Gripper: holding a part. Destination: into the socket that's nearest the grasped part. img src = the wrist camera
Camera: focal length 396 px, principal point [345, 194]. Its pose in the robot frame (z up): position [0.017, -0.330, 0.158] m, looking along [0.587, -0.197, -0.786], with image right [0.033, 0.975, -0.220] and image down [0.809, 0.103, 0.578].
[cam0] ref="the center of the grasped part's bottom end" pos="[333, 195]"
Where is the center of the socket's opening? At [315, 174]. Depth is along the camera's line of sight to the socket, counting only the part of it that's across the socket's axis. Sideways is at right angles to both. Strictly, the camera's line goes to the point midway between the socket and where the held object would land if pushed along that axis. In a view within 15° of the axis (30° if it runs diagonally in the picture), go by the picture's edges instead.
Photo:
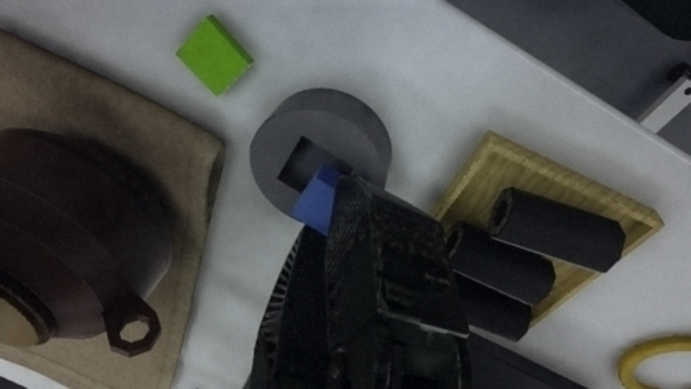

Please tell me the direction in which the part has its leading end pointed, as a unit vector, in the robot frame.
[0.01, -0.02, -1.00]
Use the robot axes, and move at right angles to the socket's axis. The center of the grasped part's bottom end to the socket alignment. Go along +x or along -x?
-x
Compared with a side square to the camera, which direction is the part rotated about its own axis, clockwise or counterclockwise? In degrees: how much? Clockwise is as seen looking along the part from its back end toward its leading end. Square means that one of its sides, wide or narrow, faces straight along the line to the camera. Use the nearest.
Clockwise, 13°
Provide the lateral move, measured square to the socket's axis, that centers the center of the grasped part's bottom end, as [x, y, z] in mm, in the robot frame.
[-7.9, -8.7, 0.0]
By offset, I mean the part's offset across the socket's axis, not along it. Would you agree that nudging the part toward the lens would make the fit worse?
No
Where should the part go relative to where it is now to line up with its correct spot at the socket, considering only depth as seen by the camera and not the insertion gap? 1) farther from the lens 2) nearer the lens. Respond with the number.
2
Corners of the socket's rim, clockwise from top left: [301, 135], [357, 170], [327, 209], [276, 178]
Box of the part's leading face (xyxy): [298, 161, 371, 225]
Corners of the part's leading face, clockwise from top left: [323, 161], [371, 192], [343, 225], [298, 198]
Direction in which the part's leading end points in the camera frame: [0.20, -0.57, 0.80]
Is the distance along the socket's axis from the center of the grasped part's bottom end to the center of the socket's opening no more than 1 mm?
No
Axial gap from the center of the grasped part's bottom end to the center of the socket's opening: 3 mm
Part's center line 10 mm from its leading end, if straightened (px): [328, 209]
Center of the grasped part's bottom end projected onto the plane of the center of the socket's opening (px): [335, 191]
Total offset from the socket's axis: 12 mm
